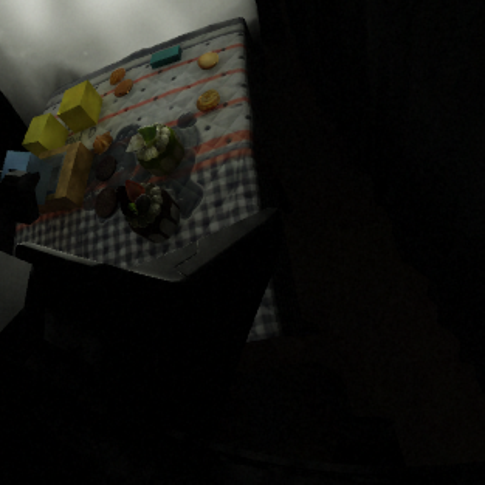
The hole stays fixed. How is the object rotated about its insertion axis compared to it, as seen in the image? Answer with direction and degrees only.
clockwise 8 degrees
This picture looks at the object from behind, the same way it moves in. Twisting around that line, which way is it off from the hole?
Clockwise.
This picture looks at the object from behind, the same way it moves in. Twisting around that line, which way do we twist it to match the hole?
Counterclockwise.
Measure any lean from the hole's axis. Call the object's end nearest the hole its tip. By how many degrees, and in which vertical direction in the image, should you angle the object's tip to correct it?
5° down
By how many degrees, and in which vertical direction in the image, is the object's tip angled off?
5° up
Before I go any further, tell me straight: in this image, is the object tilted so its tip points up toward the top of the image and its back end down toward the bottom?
Yes
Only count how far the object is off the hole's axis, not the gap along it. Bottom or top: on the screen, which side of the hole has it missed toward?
bottom
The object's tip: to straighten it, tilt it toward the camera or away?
Toward, by 14°.
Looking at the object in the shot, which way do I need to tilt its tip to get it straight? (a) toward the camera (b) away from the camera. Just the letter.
a
